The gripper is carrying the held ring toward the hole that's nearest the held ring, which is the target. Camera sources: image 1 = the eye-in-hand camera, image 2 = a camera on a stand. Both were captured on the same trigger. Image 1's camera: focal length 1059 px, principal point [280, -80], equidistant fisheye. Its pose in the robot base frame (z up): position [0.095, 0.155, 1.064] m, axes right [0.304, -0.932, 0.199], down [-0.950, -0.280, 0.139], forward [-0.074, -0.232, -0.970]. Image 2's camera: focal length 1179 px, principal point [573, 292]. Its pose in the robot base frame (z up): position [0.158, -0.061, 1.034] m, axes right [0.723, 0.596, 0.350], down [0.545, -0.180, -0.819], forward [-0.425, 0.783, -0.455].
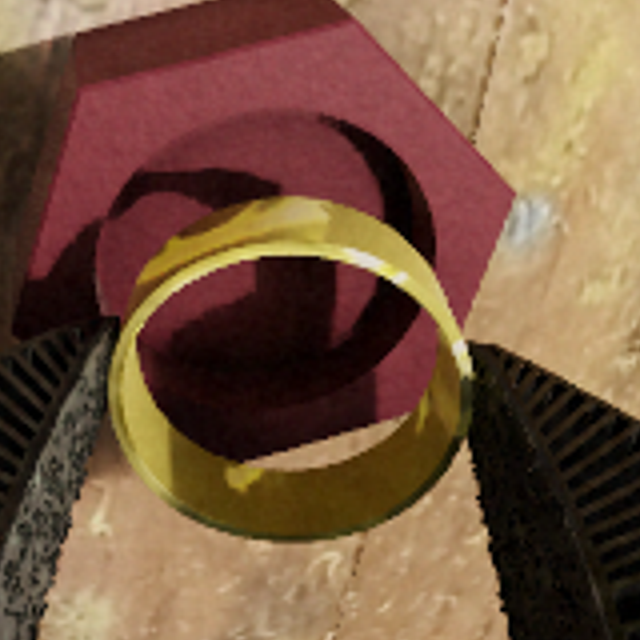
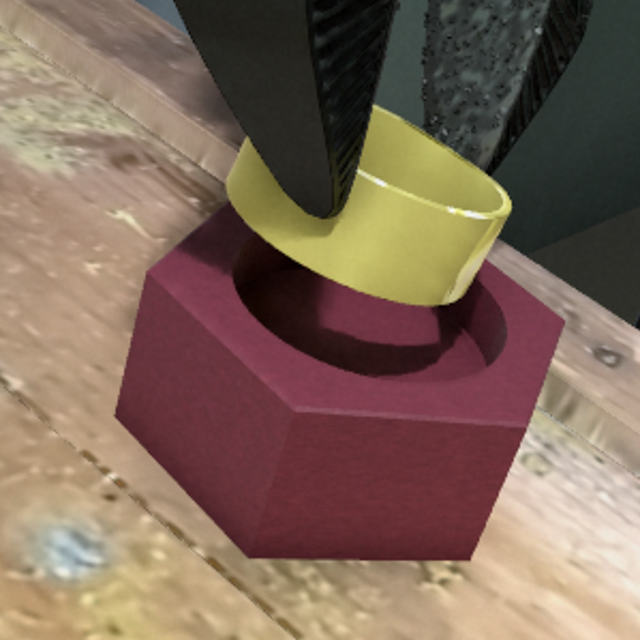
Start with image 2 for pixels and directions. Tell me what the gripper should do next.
Tilt the held ring's back end 9 degrees left and 8 degrees closer to the camera, pivoting on its leading end. Shift the held ring 8 mm right and 3 mm closer to the camera. Then push it straight in.
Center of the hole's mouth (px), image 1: [270, 269]
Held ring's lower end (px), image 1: [287, 345]
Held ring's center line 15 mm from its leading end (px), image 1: [290, 388]
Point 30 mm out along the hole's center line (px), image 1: [311, 364]
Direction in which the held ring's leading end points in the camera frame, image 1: [-0.02, -0.05, 1.00]
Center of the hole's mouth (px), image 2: [374, 295]
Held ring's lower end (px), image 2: [349, 235]
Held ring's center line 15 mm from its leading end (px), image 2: [382, 170]
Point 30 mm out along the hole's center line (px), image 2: [417, 166]
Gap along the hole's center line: 10 mm
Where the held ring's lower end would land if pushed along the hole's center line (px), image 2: [336, 277]
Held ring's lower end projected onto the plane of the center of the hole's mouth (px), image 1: [275, 315]
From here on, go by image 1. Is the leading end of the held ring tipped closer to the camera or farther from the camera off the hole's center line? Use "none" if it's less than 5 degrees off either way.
Farther
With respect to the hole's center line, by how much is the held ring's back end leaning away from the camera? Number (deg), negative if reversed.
-9
